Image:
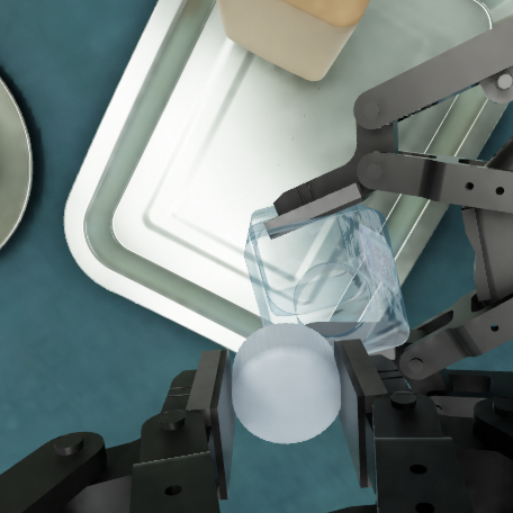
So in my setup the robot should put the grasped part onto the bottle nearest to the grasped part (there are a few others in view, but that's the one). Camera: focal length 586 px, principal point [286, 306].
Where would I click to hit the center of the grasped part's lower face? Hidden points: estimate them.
[285, 370]

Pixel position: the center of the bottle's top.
[330, 297]

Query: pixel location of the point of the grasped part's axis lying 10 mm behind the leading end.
[286, 387]

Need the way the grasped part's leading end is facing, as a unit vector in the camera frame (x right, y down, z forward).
[-0.05, -0.37, 0.93]

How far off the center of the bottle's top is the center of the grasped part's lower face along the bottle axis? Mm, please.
Hard to tell when looking along the axis: about 18 to 38 mm. A side view would help.

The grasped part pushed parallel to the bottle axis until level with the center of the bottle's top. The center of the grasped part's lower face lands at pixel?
[282, 345]

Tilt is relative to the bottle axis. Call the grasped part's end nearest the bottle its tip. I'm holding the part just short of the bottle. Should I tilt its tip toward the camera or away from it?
Away from the camera.

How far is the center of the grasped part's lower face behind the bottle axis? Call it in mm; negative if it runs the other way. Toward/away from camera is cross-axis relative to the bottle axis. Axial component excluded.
10.3

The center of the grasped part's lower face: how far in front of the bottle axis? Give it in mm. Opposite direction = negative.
-10.3

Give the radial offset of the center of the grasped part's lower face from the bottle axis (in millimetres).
21.8
